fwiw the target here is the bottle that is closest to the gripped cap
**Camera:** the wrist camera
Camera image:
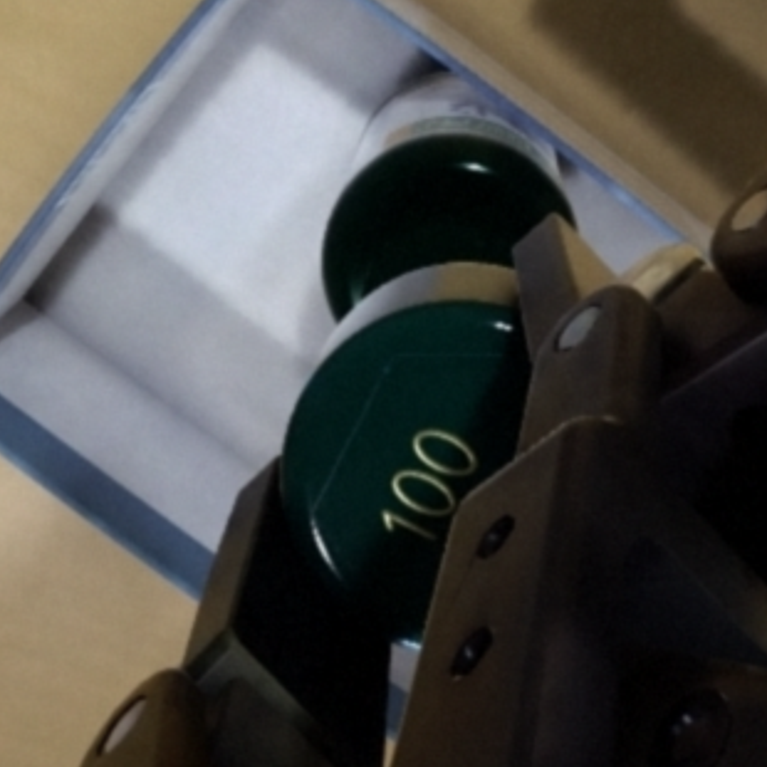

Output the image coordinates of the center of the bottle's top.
(450, 312)
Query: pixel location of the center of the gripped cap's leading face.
(466, 419)
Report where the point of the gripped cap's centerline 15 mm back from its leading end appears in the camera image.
(460, 475)
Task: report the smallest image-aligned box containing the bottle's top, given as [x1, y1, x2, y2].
[360, 223, 540, 399]
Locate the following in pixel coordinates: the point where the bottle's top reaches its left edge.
(358, 310)
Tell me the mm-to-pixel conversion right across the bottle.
5.8
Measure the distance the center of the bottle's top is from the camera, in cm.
21.7 cm
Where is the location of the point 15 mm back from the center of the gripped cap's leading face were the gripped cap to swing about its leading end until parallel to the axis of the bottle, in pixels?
(466, 479)
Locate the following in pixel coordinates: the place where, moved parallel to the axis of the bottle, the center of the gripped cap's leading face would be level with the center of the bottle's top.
(467, 268)
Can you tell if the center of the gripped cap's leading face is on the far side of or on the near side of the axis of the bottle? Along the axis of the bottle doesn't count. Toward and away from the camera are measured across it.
Near side
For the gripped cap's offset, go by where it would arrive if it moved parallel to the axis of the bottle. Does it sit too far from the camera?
No.
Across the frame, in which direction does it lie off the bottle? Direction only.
right
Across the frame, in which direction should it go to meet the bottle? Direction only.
left
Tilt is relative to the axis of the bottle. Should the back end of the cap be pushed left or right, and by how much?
Right, 3°
